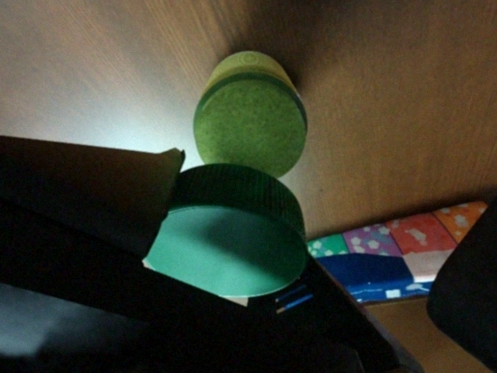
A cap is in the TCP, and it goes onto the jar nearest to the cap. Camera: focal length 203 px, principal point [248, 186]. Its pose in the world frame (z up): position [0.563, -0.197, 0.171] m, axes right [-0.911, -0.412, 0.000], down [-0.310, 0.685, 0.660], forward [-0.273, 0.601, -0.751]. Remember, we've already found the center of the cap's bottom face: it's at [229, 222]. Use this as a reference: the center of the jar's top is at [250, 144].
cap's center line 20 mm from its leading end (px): [223, 262]
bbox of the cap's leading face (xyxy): [157, 162, 302, 260]
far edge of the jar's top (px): [247, 186]
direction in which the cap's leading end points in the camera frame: [0.05, -0.64, 0.77]
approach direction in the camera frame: [0.00, -0.66, 0.75]
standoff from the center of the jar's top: 36.9 mm
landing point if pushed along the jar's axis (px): [233, 173]
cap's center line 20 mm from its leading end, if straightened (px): [226, 263]
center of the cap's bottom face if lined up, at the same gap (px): [251, 191]
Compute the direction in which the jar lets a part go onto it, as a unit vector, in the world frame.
[0.00, 0.00, -1.00]
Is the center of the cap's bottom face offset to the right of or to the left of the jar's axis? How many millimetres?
left, 8.8 mm
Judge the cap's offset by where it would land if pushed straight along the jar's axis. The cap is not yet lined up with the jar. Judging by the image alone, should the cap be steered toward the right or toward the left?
Toward the right
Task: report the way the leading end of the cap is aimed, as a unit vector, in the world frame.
[-0.06, 0.00, -1.00]
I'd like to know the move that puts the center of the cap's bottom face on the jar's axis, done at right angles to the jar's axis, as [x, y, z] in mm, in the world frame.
[-1.0, -21.9, 0.0]
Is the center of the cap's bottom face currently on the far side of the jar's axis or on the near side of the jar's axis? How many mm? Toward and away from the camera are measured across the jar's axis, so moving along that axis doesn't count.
far side, 20.1 mm
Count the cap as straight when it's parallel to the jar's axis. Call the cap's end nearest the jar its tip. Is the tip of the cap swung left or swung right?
It's swung right.
